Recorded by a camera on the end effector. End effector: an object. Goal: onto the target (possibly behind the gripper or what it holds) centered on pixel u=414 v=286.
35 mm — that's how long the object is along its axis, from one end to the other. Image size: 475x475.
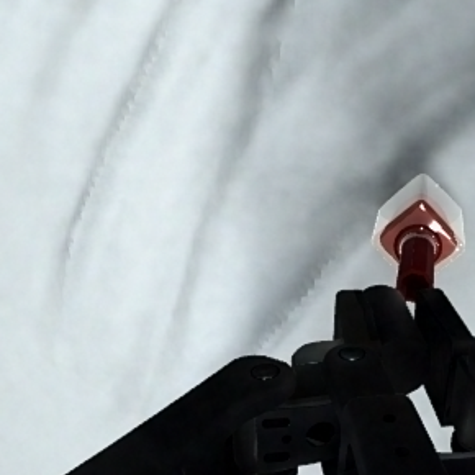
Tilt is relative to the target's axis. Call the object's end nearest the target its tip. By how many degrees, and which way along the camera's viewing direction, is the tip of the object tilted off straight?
6° away from the camera
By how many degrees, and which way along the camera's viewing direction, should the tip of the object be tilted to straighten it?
6° toward the camera
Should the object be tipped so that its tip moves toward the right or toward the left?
Its tip should move toward the right.
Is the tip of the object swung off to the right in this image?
No.
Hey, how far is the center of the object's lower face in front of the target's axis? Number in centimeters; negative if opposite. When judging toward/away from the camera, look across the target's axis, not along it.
0.20
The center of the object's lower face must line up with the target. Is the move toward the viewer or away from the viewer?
Away
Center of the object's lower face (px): (378, 310)
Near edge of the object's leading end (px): (381, 284)
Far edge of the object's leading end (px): (375, 336)
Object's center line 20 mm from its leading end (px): (389, 341)
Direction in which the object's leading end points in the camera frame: [0.01, -0.25, 0.97]
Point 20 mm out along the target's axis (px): (411, 317)
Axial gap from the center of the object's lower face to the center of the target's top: 2.23 cm
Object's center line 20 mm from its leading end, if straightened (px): (370, 347)
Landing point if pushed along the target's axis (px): (384, 277)
